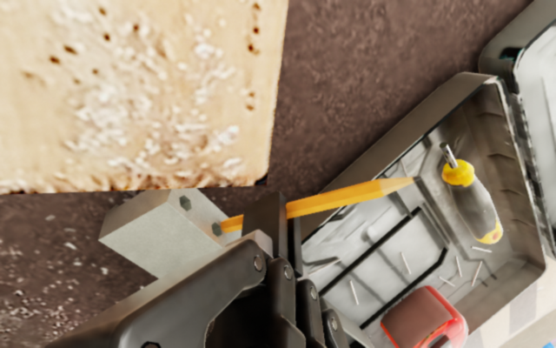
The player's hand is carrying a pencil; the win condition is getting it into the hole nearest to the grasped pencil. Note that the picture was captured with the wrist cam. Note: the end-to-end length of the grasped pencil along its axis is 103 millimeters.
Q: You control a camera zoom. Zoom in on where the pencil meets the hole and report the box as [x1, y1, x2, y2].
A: [170, 180, 270, 280]
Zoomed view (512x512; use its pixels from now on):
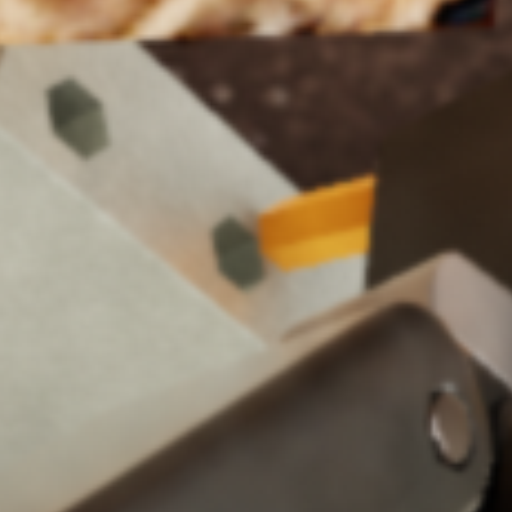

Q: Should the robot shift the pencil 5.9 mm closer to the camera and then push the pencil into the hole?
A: No. Swing the pencil's back end 8.8 degrees up in the image and 11.4 degrees farther from the camera, pivoting on its leading end. Then make that move, and slide it straight in.

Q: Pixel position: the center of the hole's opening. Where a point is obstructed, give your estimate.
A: [238, 254]

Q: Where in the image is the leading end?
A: [282, 235]

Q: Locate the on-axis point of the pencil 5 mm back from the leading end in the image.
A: [316, 227]

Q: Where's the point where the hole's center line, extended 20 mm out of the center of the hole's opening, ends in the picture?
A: [391, 180]

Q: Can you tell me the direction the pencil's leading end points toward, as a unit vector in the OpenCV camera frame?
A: [-0.81, 0.27, 0.52]

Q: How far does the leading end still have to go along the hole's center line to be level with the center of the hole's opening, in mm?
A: 2.1 mm

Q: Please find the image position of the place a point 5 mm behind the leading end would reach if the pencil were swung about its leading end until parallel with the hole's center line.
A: [318, 218]

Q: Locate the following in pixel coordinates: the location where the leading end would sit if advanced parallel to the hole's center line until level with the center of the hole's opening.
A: [267, 242]

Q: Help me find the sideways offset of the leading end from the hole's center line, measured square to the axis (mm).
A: 5.9 mm
